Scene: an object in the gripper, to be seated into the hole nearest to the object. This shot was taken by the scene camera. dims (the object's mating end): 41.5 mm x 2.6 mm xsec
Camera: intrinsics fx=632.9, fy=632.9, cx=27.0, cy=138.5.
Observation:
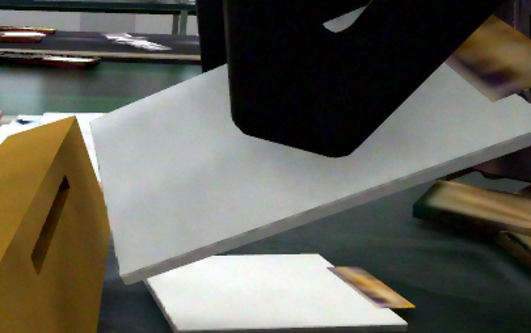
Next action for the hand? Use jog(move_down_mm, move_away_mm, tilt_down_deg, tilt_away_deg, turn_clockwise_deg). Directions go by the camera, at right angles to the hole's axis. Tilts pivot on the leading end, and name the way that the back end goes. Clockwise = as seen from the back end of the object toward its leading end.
jog(1.8, 0.5, 6, 1, 24)
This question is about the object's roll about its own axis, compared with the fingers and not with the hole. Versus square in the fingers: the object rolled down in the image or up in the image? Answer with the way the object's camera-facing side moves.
down
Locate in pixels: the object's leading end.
(103, 191)
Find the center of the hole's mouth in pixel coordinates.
(54, 216)
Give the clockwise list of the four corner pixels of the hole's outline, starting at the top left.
(65, 173), (70, 188), (38, 277), (30, 256)
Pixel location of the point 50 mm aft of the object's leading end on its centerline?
(404, 75)
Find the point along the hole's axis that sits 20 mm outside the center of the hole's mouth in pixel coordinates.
(165, 185)
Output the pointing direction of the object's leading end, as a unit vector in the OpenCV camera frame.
[-0.89, 0.38, 0.25]
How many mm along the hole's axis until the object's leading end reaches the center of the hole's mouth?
9.6 mm
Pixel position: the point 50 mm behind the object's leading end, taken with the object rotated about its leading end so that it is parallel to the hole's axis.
(414, 105)
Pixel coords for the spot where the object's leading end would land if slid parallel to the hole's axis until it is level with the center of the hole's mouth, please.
(50, 206)
